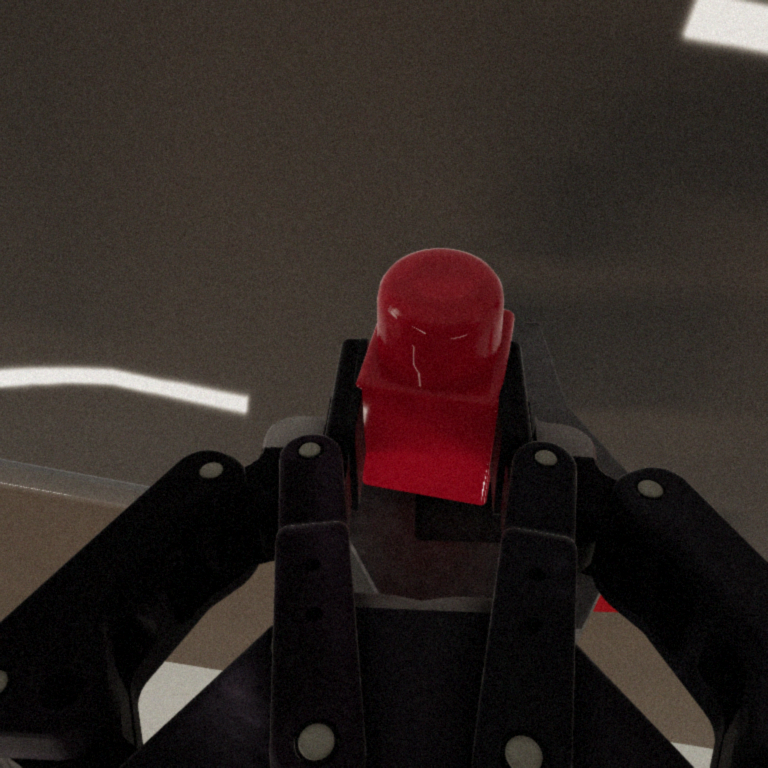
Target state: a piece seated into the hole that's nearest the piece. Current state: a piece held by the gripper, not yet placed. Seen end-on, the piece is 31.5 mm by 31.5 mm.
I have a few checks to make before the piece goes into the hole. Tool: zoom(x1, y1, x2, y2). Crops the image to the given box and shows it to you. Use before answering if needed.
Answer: zoom(250, 180, 660, 590)
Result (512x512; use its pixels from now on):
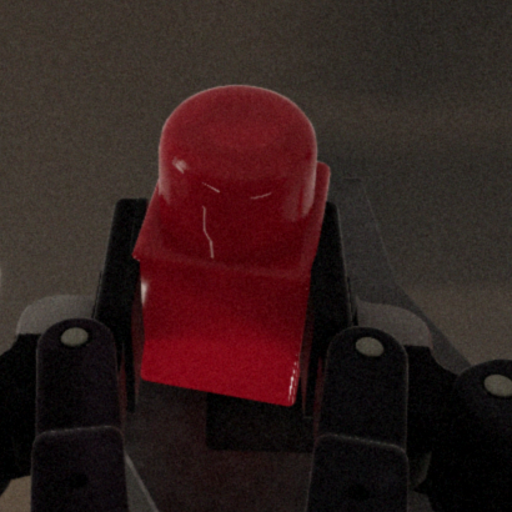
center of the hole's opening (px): x=286, y=382
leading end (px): x=229, y=332
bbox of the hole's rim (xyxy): [205, 317, 374, 455]
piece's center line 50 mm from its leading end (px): x=237, y=153
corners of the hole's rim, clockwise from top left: x=208, y=317, x=358, y=321, x=374, y=455, x=205, y=449
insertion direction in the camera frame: [0.02, 0.67, 0.74]
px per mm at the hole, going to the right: 4.6
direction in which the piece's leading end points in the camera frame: [0.02, 0.67, 0.74]
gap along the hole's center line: 14.7 mm
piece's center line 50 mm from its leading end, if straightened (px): x=239, y=153
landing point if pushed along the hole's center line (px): x=227, y=372
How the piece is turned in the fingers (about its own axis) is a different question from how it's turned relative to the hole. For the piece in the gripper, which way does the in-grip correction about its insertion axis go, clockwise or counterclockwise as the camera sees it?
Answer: counterclockwise
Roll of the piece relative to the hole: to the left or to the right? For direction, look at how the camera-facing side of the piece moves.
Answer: left
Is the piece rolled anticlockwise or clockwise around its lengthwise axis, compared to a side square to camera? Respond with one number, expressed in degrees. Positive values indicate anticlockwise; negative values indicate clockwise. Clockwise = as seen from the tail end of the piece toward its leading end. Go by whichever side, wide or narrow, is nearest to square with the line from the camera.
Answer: -8
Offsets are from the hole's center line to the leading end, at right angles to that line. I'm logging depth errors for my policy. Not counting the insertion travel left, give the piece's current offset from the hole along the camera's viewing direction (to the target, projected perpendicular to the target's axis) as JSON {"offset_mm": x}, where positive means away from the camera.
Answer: {"offset_mm": 1.0}
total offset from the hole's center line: 13.1 mm
